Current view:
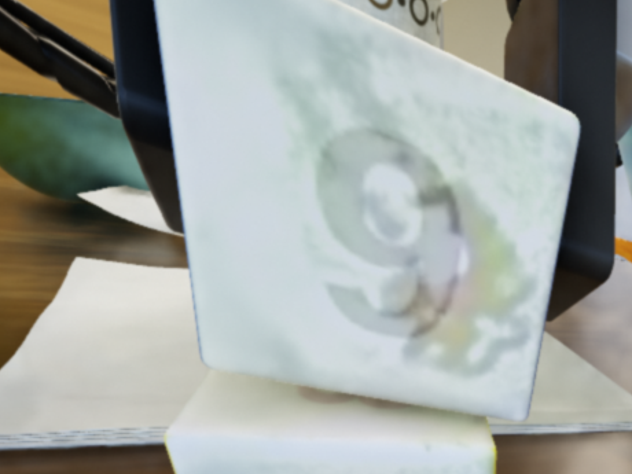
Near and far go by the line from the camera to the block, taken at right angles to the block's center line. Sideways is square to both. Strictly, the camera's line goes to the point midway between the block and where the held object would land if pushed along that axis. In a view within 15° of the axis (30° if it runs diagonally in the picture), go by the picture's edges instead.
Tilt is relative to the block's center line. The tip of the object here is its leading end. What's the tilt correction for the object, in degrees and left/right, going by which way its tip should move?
7° right

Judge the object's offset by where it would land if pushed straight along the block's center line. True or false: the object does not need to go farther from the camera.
True

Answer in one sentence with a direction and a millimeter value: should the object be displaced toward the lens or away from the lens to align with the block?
It should be displaced 4 mm toward the lens.

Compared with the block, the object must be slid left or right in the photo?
Left

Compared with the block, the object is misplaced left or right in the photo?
Right

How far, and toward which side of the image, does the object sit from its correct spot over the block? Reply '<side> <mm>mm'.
right 4mm
